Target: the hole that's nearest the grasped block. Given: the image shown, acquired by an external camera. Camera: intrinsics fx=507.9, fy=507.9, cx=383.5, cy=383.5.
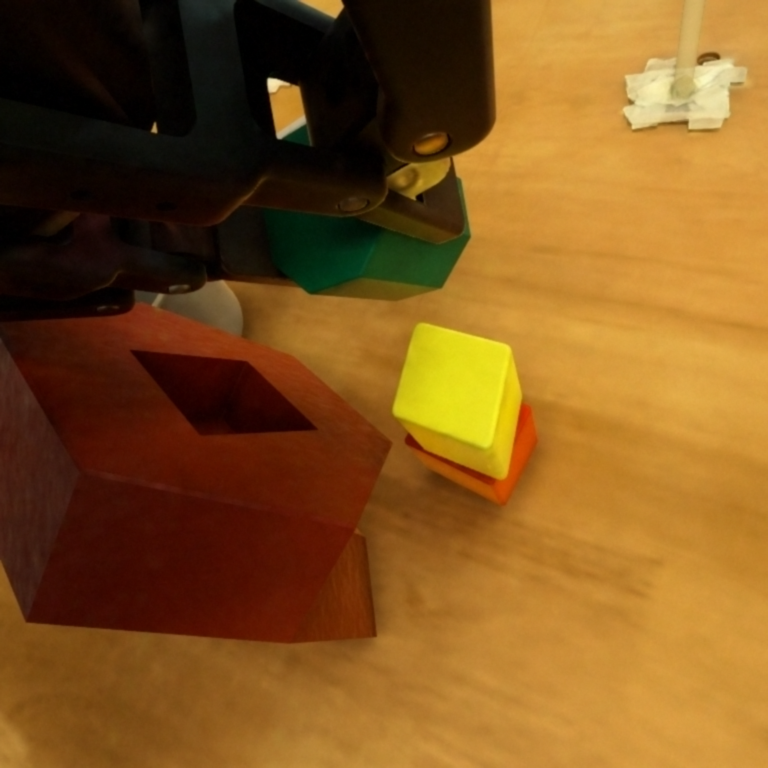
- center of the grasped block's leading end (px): [338, 283]
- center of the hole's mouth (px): [228, 391]
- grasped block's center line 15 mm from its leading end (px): [362, 232]
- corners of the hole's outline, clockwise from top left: [128, 349], [247, 360], [319, 430], [200, 435]
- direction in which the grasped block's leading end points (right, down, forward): [-0.45, 0.80, 0.40]
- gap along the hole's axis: 39.4 mm
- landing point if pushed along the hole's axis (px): [279, 405]
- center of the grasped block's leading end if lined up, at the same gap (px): [285, 260]
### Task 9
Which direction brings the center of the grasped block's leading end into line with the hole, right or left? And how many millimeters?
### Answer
left, 14.6 mm
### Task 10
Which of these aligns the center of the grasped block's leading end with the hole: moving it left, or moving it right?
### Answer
left
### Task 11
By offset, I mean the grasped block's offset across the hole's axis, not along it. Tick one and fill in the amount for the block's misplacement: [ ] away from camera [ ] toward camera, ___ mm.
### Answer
Away from camera, 5.3 mm
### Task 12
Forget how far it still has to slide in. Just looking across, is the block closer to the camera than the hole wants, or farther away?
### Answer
farther away
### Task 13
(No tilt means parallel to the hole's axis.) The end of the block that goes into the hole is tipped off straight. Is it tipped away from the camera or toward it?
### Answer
away
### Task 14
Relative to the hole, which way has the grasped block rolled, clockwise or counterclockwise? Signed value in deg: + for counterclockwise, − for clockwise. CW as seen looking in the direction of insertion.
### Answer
5
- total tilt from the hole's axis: 7°
